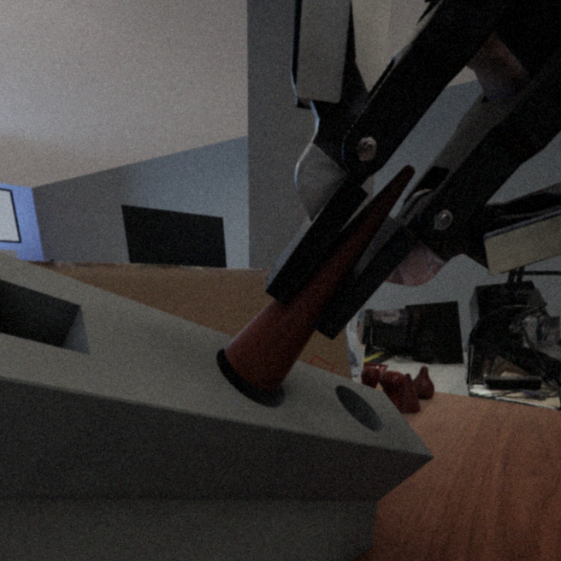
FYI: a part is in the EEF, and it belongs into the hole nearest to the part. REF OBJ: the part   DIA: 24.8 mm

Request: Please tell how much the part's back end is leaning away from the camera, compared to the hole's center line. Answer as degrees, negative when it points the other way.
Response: -1

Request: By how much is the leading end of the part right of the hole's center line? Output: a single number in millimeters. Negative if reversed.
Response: -1.9

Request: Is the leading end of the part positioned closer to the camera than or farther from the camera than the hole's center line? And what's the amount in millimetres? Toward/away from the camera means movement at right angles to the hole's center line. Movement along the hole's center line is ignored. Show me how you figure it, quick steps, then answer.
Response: Leading end at [253, 366], hole at [252, 376]
Gap along the axis ≈ 1.1 mm
Pushed straight in, it lands at [251, 369]
Its miss has a component of 5.8 px farther from the camera
Scale that way ≈ 1.16 px/mm
Offset = 5.8 / 1.16 = 5.0 mm
Answer: farther, 5.0 mm

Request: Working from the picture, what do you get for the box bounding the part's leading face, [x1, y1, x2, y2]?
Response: [224, 343, 280, 391]

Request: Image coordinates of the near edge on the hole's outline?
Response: [240, 392]

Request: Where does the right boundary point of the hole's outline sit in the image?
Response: [284, 402]

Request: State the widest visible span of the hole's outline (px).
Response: 83 px

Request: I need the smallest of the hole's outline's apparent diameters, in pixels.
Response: 36 px

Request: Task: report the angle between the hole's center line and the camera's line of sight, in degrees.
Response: 65°

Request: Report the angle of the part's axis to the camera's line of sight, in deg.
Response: 65°
